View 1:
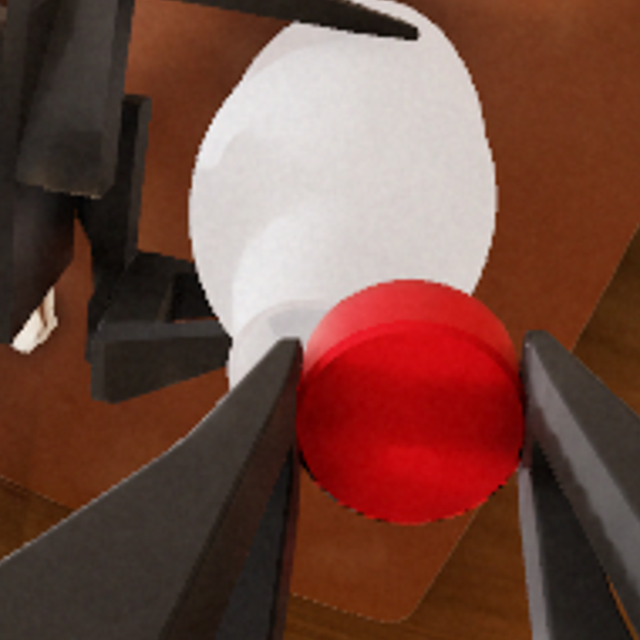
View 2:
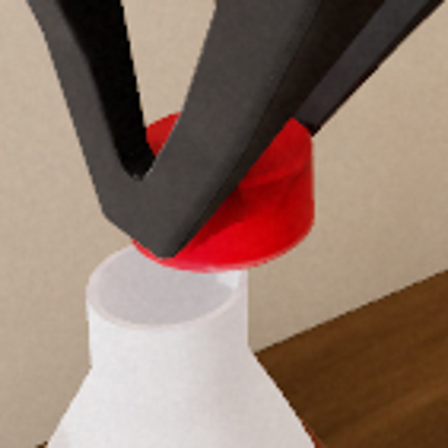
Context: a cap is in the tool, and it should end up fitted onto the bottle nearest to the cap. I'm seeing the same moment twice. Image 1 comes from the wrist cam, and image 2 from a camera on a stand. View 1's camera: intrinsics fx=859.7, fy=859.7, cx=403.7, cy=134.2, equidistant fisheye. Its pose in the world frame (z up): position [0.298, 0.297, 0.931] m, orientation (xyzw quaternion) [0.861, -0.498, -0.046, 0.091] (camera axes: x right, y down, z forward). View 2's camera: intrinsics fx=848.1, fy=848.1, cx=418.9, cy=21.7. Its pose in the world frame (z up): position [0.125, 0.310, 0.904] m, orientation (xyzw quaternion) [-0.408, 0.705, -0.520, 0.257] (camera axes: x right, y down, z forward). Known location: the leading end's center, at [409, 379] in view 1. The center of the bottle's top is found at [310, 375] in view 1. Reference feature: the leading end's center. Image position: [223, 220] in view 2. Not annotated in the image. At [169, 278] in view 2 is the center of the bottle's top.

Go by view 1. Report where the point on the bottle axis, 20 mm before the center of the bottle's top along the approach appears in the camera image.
[296, 448]
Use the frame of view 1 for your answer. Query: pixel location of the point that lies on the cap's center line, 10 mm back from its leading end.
[410, 412]
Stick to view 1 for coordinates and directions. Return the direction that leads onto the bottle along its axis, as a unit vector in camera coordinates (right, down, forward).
[-0.01, -0.20, 0.98]
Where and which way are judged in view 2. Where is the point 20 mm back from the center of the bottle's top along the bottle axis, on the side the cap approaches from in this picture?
[164, 167]
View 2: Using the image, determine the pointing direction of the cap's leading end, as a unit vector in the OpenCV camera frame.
[-0.04, 0.95, 0.32]
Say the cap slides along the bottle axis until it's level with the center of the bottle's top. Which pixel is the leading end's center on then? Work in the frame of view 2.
[224, 234]
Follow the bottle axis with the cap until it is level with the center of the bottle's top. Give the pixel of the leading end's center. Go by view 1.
[409, 370]
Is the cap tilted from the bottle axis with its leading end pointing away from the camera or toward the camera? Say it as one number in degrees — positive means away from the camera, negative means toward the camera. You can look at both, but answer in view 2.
-1
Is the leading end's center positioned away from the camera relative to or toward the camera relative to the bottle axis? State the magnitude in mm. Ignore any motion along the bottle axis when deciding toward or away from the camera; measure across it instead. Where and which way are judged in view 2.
11 mm away
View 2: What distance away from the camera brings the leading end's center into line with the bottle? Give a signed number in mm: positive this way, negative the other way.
-11
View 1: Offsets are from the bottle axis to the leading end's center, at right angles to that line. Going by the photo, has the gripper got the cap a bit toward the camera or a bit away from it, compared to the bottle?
A bit toward the camera, 2 mm.
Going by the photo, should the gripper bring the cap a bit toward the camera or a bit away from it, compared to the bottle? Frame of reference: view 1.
A bit away from the camera, 2 mm.
